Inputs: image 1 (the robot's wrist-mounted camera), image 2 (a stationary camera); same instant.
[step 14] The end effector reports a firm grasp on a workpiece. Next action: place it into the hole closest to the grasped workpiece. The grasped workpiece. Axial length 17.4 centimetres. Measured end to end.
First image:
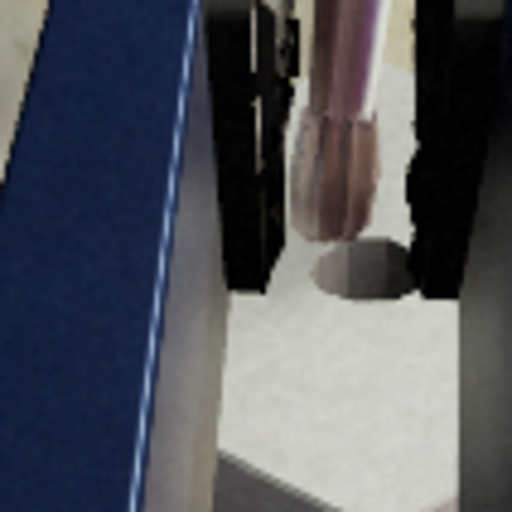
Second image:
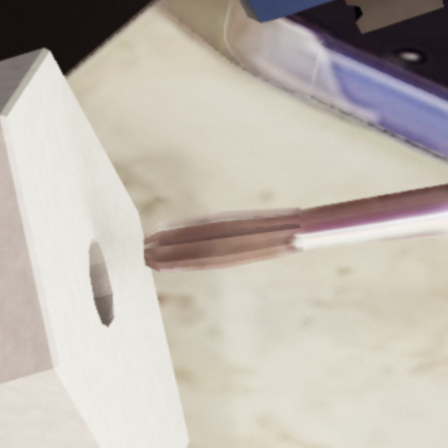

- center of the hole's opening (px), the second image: (101,284)
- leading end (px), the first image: (329,237)
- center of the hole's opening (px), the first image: (371,269)
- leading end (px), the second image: (144,250)
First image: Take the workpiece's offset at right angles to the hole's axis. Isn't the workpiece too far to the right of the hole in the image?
No
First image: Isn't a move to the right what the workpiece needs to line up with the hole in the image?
Yes
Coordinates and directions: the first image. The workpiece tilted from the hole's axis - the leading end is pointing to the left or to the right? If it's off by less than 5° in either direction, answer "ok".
ok
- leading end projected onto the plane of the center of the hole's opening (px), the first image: (328,263)
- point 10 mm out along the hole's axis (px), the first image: (374,214)
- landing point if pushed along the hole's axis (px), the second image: (102,262)
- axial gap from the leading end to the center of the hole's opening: 4.8 mm
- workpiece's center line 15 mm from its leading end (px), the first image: (334,123)
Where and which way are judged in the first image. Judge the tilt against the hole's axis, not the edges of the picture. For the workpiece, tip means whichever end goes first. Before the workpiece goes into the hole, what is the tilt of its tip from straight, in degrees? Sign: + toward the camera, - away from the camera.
+10°
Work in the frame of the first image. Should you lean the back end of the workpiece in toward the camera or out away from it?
toward
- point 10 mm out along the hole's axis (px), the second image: (189,259)
